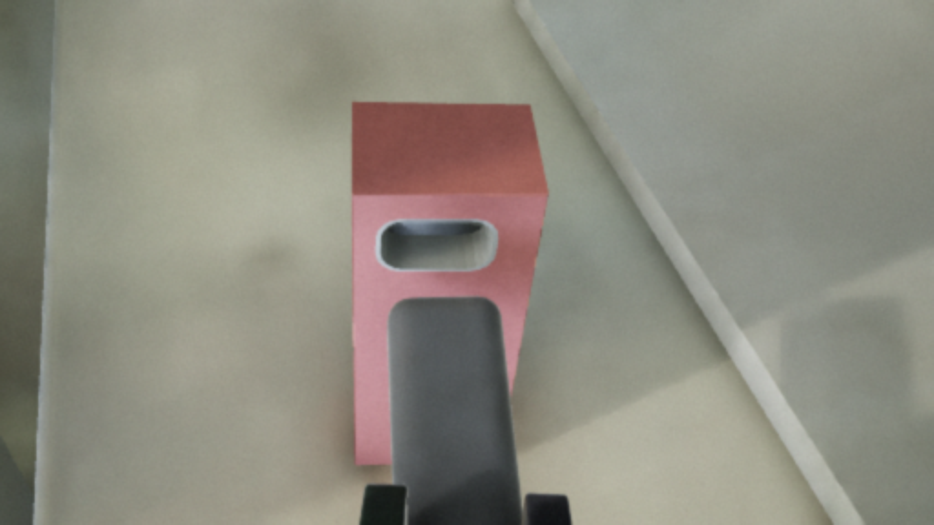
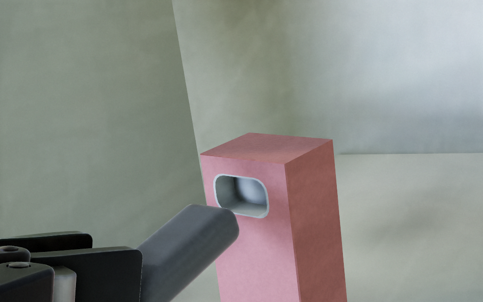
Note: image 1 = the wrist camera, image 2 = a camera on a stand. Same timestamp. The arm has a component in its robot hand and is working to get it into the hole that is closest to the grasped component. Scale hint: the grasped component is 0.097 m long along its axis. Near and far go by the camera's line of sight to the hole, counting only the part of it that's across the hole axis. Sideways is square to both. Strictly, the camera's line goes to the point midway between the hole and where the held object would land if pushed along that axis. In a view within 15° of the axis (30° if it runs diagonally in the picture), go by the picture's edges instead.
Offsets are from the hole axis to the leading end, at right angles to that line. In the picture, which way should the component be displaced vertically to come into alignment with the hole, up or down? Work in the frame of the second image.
Up
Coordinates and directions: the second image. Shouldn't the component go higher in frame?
Yes
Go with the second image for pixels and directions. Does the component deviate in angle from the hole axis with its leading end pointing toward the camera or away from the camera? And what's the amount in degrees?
Toward, 5°
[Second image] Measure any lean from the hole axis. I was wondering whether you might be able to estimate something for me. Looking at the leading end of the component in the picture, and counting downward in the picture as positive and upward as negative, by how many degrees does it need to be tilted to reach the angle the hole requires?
+10°
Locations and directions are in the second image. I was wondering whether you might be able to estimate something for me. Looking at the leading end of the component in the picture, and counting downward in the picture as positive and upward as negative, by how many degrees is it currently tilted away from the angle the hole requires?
-10°
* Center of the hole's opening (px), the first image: (436, 245)
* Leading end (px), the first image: (442, 304)
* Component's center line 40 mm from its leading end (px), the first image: (455, 485)
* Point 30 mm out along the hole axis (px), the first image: (445, 351)
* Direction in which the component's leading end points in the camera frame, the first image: [-0.08, -0.84, 0.54]
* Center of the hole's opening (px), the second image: (240, 195)
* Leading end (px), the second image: (217, 216)
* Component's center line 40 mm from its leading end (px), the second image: (146, 279)
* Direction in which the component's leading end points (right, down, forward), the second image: [0.58, -0.46, 0.67]
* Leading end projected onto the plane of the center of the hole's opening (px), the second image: (242, 203)
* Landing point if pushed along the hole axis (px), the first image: (438, 255)
